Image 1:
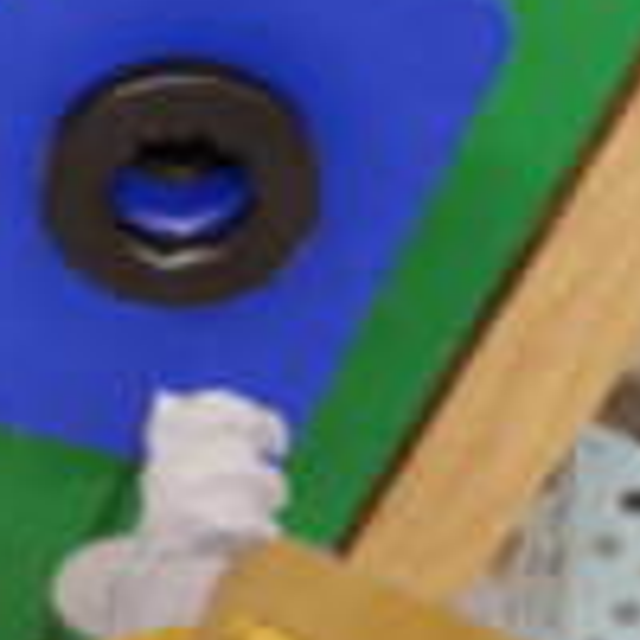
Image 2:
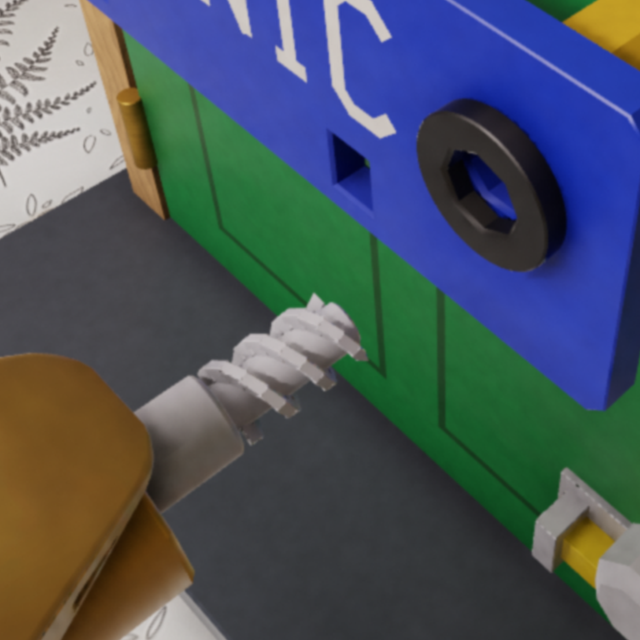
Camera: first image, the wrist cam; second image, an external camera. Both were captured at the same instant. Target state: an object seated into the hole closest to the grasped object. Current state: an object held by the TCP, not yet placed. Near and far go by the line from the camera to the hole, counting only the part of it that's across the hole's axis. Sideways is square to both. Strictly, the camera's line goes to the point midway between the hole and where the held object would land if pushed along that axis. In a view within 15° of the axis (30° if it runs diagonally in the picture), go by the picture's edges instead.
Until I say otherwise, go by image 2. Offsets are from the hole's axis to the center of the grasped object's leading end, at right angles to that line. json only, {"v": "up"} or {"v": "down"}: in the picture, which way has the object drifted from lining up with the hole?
{"v": "down"}
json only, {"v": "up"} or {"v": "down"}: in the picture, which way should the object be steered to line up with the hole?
{"v": "up"}
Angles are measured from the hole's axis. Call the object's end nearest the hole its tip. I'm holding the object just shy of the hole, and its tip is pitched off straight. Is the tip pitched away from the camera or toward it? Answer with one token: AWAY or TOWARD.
TOWARD
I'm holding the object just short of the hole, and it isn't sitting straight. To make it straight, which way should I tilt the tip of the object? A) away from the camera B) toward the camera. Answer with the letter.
A
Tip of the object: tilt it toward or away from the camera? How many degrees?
Away, 5°
